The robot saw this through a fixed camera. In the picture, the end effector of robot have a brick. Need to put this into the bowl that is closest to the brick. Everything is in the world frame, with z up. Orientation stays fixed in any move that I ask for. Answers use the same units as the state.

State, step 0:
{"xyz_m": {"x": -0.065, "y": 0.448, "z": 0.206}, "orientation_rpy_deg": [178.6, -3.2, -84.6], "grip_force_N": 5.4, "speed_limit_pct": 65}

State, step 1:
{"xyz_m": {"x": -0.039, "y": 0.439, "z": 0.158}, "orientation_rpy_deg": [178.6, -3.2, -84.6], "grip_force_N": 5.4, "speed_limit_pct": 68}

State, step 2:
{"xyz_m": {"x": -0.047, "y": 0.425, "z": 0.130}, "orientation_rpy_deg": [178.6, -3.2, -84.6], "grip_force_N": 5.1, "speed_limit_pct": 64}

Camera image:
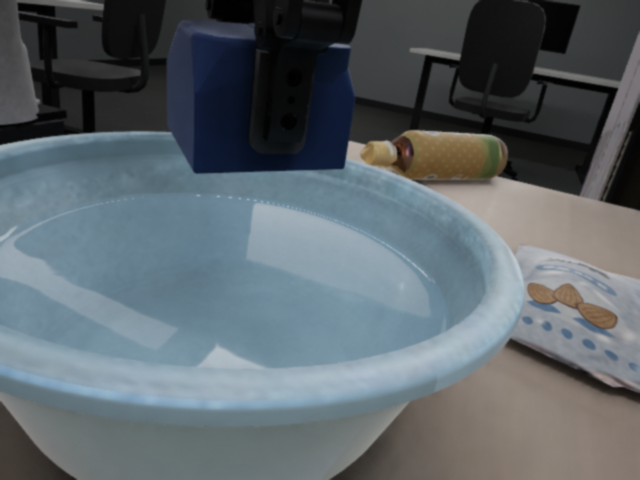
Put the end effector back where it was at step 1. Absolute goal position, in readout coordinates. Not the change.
{"x": -0.039, "y": 0.439, "z": 0.158}
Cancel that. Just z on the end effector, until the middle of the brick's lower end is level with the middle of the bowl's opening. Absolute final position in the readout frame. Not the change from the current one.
{"x": -0.047, "y": 0.425, "z": 0.093}
